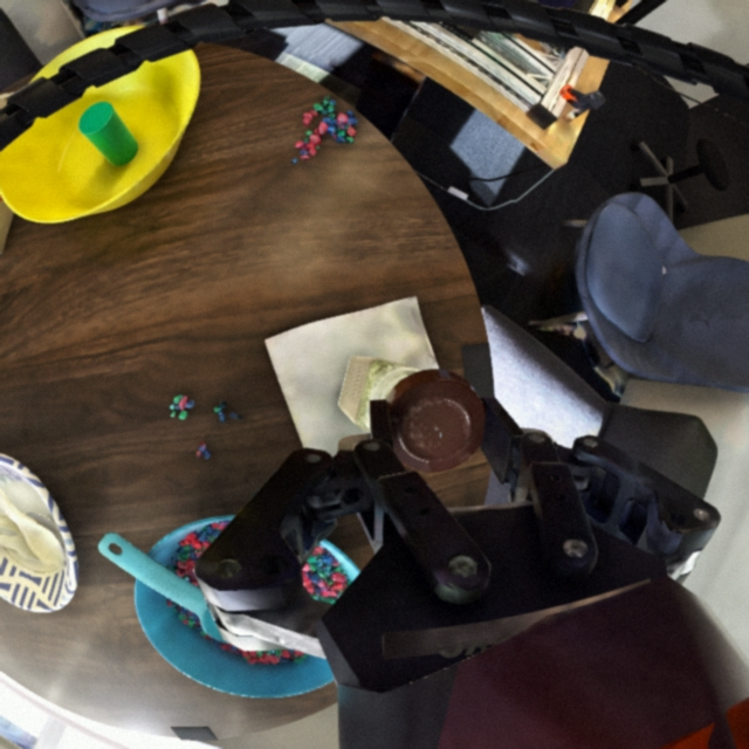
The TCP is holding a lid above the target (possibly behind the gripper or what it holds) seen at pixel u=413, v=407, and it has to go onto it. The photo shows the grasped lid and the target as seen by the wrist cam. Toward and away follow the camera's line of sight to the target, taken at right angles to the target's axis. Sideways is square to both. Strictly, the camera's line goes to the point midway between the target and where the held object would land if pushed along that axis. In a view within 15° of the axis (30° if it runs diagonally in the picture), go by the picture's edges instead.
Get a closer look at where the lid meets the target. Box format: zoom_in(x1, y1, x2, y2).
zoom_in(320, 350, 520, 550)
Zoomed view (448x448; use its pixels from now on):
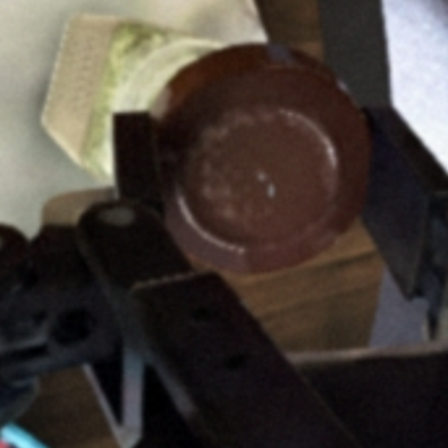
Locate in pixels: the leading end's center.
(251, 148)
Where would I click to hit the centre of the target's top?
(209, 129)
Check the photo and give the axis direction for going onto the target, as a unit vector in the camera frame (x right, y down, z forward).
[-0.22, -0.06, 0.97]
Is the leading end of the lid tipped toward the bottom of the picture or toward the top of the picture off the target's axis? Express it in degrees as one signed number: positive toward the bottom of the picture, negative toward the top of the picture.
-19.3
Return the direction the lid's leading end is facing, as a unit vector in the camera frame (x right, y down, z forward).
[-0.02, -0.33, 0.94]
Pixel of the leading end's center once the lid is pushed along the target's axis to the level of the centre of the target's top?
(210, 130)
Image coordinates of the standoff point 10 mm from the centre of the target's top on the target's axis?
(224, 136)
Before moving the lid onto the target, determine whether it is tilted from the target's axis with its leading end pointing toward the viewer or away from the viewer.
Away
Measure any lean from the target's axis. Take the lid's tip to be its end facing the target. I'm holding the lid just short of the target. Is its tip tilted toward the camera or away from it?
Away from the camera.
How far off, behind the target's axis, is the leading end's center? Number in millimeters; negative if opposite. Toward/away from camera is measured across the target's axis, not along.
0.2
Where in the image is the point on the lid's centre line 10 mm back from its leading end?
(259, 171)
